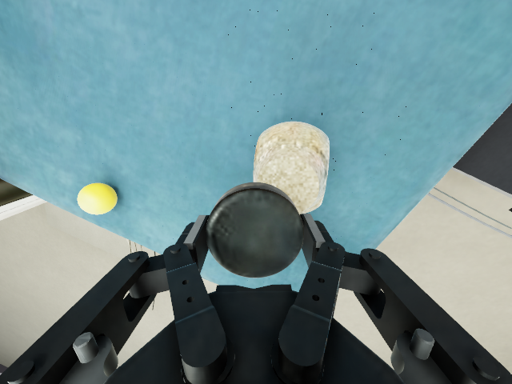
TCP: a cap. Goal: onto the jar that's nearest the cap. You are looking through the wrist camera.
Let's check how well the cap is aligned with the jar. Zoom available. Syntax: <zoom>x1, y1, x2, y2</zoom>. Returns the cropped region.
<zoom>220, 100, 400, 280</zoom>
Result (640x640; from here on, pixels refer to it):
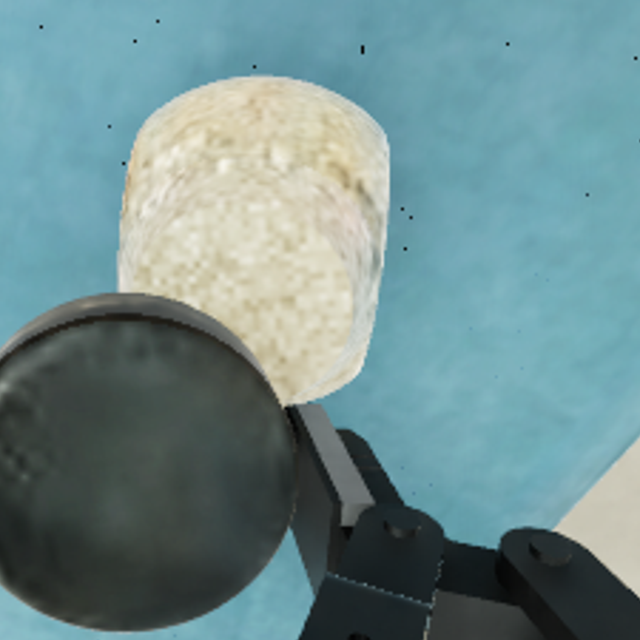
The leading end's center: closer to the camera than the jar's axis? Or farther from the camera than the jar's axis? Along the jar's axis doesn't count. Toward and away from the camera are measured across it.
farther
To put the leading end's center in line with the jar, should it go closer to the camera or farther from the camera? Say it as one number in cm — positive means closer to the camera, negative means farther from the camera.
1.9
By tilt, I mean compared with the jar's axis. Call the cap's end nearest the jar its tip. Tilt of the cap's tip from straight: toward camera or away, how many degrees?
Away, 11°
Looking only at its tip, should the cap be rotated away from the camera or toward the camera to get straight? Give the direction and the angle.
Toward the camera, 11°
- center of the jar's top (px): (238, 310)
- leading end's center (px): (124, 443)
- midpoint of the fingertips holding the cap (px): (124, 448)
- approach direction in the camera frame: [0.21, -0.41, 0.89]
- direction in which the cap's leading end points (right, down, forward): [0.00, -0.28, 0.96]
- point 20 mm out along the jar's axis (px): (231, 345)
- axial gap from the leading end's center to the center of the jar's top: 4.1 cm
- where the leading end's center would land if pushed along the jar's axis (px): (159, 357)
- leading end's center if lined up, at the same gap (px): (222, 391)
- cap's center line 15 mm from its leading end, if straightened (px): (107, 486)
